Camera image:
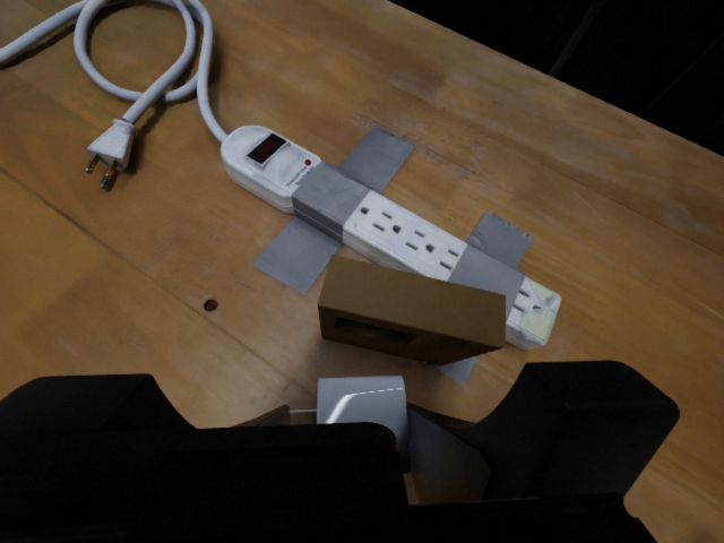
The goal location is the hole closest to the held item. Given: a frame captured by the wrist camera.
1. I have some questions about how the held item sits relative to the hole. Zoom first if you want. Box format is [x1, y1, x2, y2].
[280, 260, 450, 430]
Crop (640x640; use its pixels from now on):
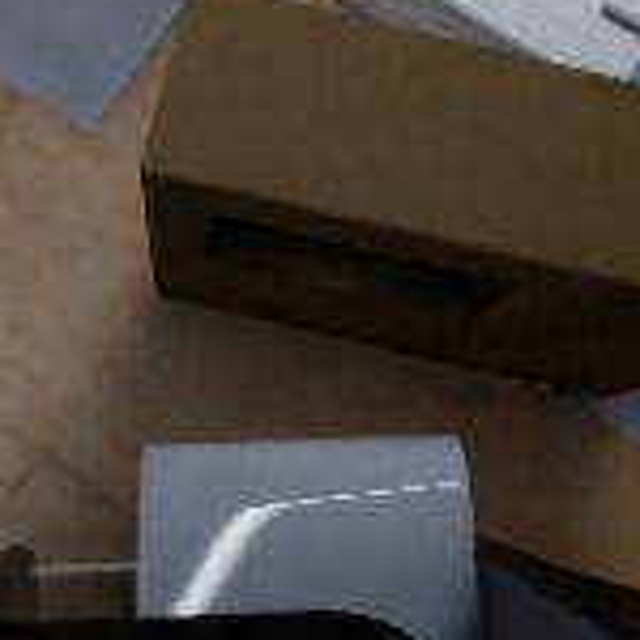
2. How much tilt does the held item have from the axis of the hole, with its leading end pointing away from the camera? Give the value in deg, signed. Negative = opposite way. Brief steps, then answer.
If it were straight, the held item would be seen about 85° from end-on
It's seen about 87° from end-on
Its rear end leans 87 - 85 = 2° away from the camera, so its leading end points toward the camera
Answer: -2
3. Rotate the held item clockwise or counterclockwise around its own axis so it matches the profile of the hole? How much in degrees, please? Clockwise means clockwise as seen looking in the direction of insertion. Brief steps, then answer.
Across its leading end, its midline runs from [148, 447] to [448, 436]
Matched to the hole, that would run from [148, 446] to [446, 437]
So it's rolled about 3° counterclockwise
Answer: clockwise, 3 degrees
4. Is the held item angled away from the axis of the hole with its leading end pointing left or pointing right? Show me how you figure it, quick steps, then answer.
Leading end at [299, 441]
10 mm back along its center line: [302, 520]
If it were straight, that would be at [284, 518]
The difference has a component of 17.8 px right
At about 7.43 px/mm, that's 17.8 / 7.43 = 2.4 mm
Its rear end leans asin(2.4 / 10) = 14° that way, so its leading end points left
Answer: left
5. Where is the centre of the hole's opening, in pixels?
[349, 270]
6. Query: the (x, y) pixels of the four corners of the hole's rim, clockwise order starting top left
[207, 212], [520, 285], [470, 320], [204, 258]
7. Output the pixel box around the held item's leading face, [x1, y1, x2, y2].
[142, 431, 460, 451]
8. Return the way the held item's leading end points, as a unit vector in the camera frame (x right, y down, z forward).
[-0.04, -0.92, 0.40]
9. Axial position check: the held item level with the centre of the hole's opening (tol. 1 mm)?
no
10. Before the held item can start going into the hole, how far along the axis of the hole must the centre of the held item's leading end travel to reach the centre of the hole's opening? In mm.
23.5 mm
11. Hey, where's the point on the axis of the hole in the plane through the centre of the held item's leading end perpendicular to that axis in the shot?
[316, 442]
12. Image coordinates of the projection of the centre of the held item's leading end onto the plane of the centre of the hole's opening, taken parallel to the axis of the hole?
[332, 276]
